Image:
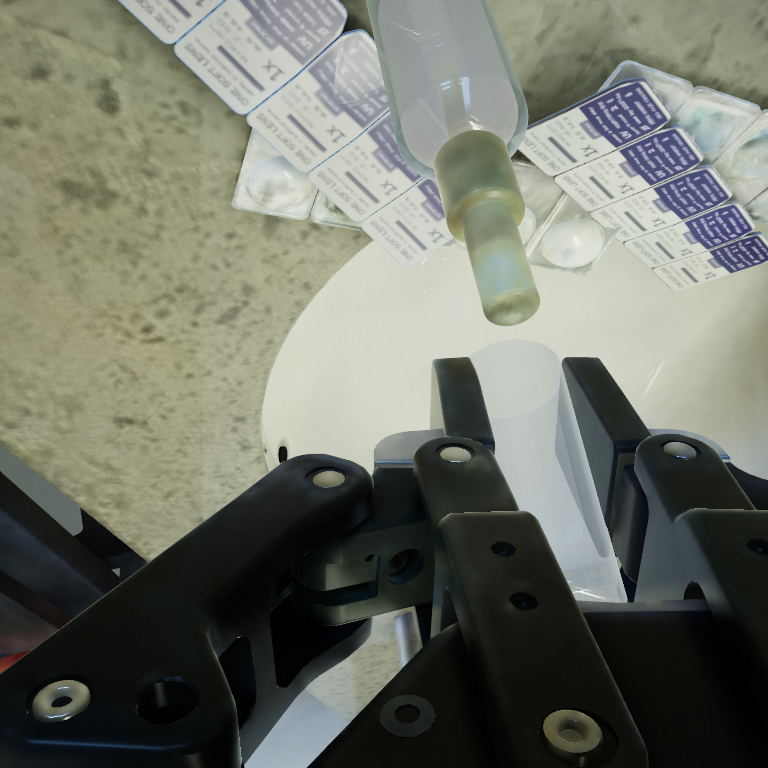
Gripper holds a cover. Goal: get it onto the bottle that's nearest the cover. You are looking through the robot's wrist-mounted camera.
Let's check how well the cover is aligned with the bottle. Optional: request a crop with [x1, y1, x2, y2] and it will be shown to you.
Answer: [270, 210, 730, 670]
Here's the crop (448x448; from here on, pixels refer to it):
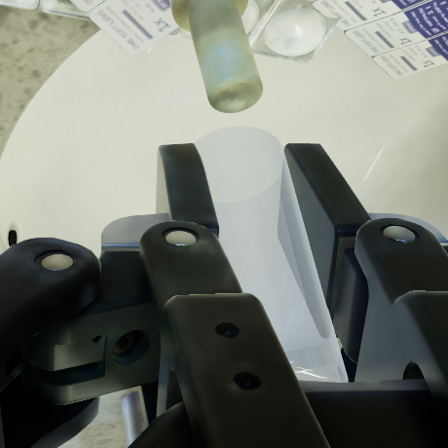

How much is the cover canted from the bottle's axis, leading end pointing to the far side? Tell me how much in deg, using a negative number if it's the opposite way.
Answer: 11

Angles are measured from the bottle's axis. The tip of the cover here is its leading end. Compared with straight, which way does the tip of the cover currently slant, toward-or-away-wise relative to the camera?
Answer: Away from the camera

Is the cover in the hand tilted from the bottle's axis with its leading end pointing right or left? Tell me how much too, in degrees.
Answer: right, 1 degree

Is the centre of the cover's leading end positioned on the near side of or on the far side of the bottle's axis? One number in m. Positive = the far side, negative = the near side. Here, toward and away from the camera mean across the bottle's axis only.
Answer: -0.002
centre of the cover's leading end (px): x=232, y=165
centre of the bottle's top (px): x=236, y=97
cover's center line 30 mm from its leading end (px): x=258, y=280
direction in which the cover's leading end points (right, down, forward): [-0.05, -0.68, 0.73]
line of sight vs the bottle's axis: 51 degrees
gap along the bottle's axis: 0.018 m
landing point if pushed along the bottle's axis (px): x=215, y=97
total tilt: 12 degrees
